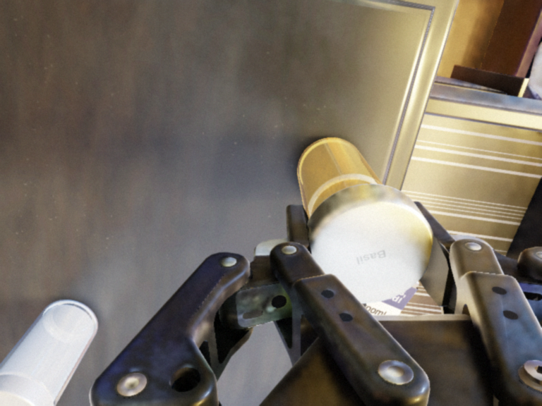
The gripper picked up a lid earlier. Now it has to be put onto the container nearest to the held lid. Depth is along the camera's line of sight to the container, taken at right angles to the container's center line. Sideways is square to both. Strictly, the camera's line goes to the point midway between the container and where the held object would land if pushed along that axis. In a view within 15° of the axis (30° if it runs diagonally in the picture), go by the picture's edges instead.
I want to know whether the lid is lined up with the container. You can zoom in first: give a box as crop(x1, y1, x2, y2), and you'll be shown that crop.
crop(270, 40, 530, 300)
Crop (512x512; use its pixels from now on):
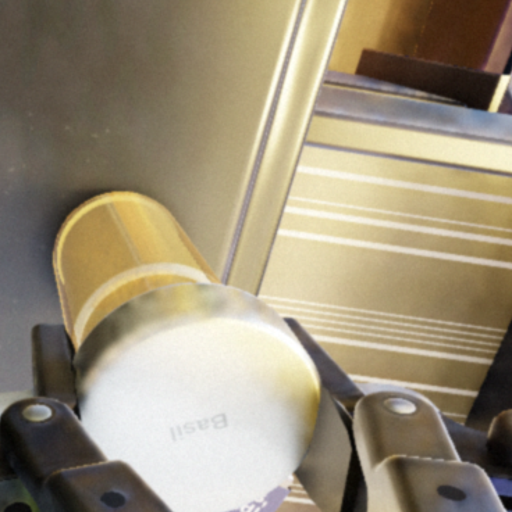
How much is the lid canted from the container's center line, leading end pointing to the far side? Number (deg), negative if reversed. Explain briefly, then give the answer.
Leading end at (182, 385)
10 mm back along its center line: (194, 416)
If it were straight, that would be at (194, 412)
The difference has a component of 3.5 px to the far side
At about 4.73 px/mm, that's 3.5 / 4.73 = 0.7 mm
Its tail end leans asin(0.7 / 10) = 4° that way, so its leading end points to the near side
So: -4
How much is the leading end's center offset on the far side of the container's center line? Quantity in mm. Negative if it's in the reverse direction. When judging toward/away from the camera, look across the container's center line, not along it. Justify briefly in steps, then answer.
Leading end at (182, 385), container at (158, 347)
Gap along the axis ≈ 44.9 mm
Pushed straight on, it lands at (142, 297)
Its miss has a component of 52.1 px to the near side
Scale that way ≈ 3.62 px/mm
Offset = 52.1 / 3.62 = 14.4 mm
So: -14.4
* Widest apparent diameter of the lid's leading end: 237 px
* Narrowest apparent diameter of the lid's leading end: 190 px
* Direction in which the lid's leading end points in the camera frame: [-0.01, -0.48, 0.88]
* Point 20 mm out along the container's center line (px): (174, 385)
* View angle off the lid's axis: 36 deg
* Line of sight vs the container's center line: 28 deg
